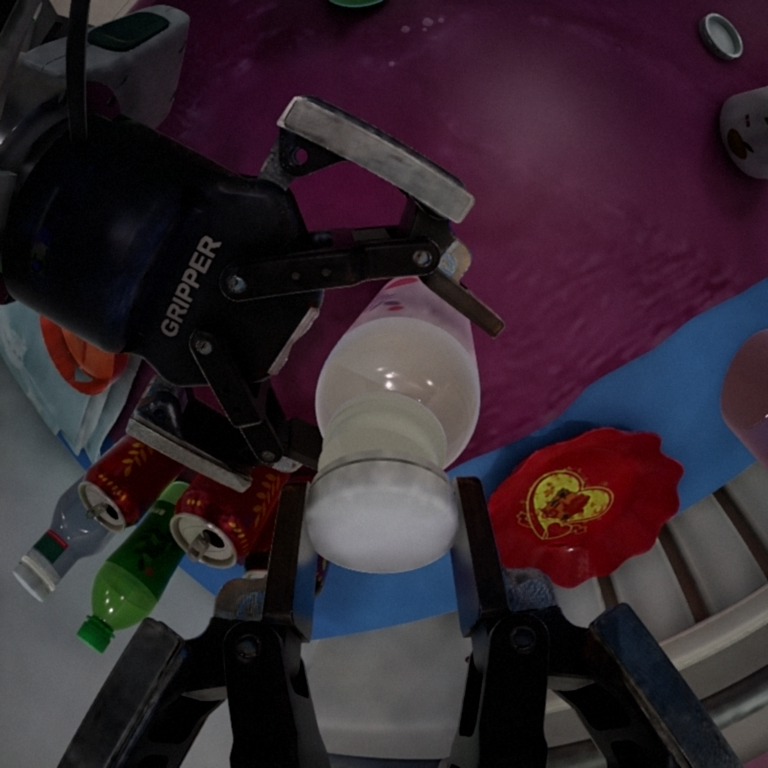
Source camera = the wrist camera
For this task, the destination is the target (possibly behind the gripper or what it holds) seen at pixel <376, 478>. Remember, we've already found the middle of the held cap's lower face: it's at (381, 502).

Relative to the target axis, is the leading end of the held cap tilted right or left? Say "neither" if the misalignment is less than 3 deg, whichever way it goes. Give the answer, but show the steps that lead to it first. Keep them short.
Leading end at (381, 502)
10 mm back along its center line: (381, 532)
If it were straight, that would be at (375, 529)
The difference has a component of 6.2 px right
At about 4.02 px/mm, that's 6.2 / 4.02 = 1.5 mm
Its back end leans asin(1.5 / 10) = 9° that way, so its leading end points left
=> left
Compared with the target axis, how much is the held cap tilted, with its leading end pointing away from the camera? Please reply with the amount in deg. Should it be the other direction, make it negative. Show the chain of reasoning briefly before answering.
If it were straight, the held cap would be seen about 44° from end-on
It's seen about 50° from end-on
Its back end leans 50 - 44 = 6° away from the camera, so its leading end points towards the camera
=> -6
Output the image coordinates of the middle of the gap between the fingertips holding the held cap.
(381, 495)
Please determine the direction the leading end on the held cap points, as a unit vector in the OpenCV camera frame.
[0.01, -0.54, 0.84]
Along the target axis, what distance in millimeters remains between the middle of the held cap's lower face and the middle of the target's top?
9.8 mm
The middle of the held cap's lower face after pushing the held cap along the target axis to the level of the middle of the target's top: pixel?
(386, 479)
